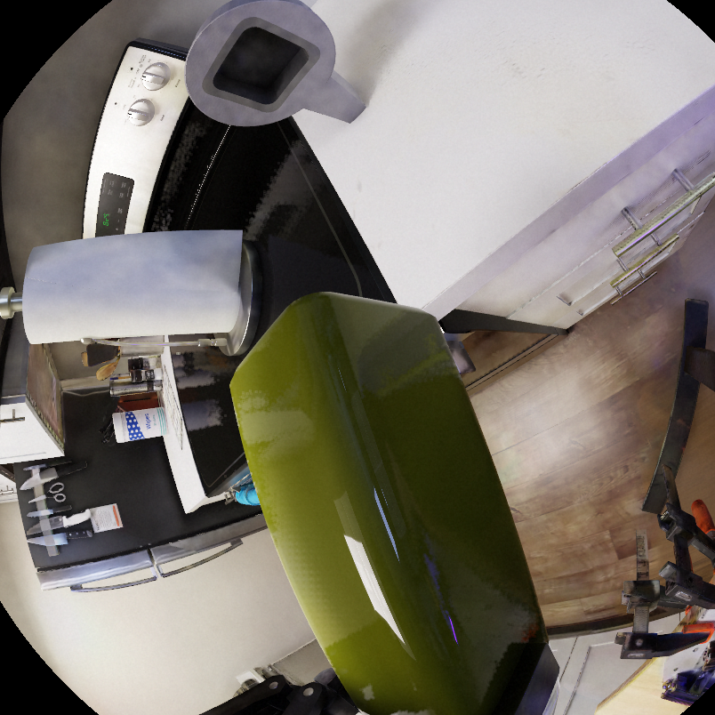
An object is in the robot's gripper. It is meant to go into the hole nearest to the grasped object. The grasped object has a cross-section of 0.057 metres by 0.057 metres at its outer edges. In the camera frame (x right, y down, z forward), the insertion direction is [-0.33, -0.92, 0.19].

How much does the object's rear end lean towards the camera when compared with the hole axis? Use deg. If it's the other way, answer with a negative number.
4

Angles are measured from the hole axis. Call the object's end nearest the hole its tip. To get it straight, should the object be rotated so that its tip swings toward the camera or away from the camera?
Toward the camera

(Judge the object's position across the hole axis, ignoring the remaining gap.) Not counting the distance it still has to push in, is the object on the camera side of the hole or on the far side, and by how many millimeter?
On the camera side, 3.5 mm.

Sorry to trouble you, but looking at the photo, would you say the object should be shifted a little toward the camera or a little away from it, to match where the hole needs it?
away

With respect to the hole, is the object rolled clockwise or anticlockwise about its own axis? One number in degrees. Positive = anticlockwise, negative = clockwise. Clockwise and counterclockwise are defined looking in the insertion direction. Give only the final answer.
-1

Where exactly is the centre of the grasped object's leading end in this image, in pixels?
[329, 343]

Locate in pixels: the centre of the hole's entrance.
[260, 67]

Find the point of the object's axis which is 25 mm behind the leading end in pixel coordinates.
[351, 415]

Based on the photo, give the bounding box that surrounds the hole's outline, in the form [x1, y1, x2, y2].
[208, 23, 314, 107]

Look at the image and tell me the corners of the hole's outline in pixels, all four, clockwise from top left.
[249, 23], [314, 53], [271, 107], [208, 86]

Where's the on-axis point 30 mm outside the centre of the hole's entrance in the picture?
[262, 80]

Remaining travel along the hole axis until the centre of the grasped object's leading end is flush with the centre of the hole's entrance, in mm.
Can't tell exactly from this far: about 225 to 255 mm. A closer look would help.

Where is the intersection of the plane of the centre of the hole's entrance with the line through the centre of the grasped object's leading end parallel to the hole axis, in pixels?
[260, 63]
